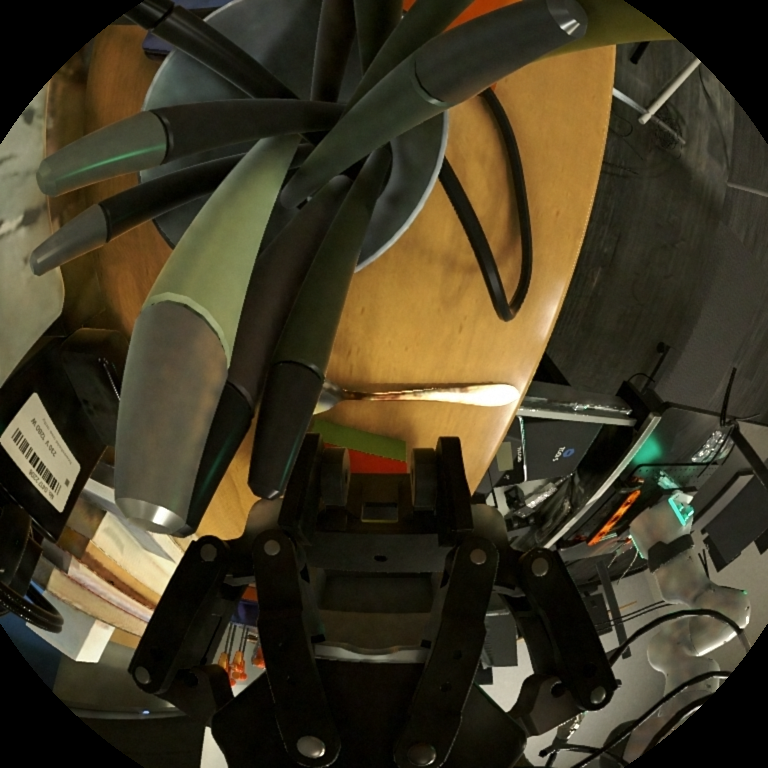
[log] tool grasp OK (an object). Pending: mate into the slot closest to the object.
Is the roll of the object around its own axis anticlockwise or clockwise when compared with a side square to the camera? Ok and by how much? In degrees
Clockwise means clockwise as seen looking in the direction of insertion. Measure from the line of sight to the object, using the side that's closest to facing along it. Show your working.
Across its leading end, its midline runs from (302, 539) to (460, 540)
Square to the camera, that would run from (301, 541) to (460, 537)
So it's rolled about 3° clockwise
=> Clockwise, 3°
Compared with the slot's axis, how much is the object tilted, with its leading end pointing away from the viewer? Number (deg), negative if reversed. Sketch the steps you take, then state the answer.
Leading end at (381, 542)
50 mm back along its center line: (379, 466)
If it were straight, that would be at (379, 482)
The difference has a component of 16.5 px away from the viewer
At about 2.15 px/mm, that's 16.5 / 2.15 = 7.7 mm
Its tail end leans asin(7.7 / 50) = 9° that way, so its leading end points toward the viewer
=> -9
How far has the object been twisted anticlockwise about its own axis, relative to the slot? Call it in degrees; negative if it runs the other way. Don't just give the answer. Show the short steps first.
Across its leading end, its midline runs from (302, 539) to (460, 540)
Matched to the slot, that would run from (302, 539) to (460, 540)
So it's rolled about 0°
=> 0
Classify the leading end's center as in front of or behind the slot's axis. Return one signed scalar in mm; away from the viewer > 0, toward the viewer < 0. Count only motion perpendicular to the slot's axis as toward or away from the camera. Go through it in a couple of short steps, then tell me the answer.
Leading end at (381, 542), slot at (377, 587)
Gap along the axis ≈ 58.1 mm
Pushed straight in, it lands at (382, 580)
Its miss has a component of 6.5 px away from the viewer
Scale that way ≈ 1.43 px/mm
Offset = 6.5 / 1.43 = 4.5 mm
=> 4.5
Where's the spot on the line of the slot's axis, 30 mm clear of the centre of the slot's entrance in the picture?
(375, 571)
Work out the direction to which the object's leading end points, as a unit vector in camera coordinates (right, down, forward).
[0.01, 0.90, 0.45]
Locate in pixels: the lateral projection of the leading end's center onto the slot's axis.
(374, 551)
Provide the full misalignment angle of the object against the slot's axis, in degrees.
9°
